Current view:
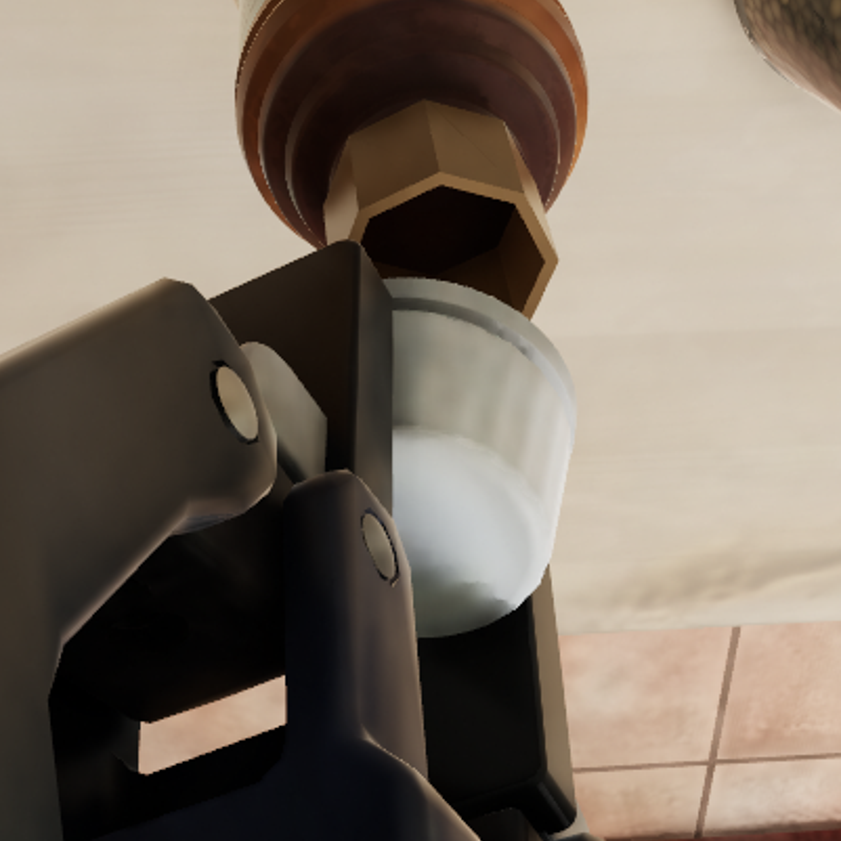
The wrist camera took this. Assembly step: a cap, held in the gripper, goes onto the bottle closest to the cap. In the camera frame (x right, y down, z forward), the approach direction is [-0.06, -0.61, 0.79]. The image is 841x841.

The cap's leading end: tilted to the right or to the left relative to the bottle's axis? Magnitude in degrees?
14° right
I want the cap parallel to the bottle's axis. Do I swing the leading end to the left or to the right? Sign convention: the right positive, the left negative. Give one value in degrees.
-14
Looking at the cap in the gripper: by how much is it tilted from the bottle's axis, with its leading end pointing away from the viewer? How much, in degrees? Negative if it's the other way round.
-1
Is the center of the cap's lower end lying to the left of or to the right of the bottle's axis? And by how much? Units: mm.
4.7 mm left
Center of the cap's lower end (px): (421, 399)
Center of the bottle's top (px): (444, 271)
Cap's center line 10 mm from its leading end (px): (407, 469)
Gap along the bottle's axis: 22.4 mm
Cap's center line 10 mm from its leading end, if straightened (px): (432, 465)
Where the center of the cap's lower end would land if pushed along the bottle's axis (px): (401, 274)
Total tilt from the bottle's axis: 14°
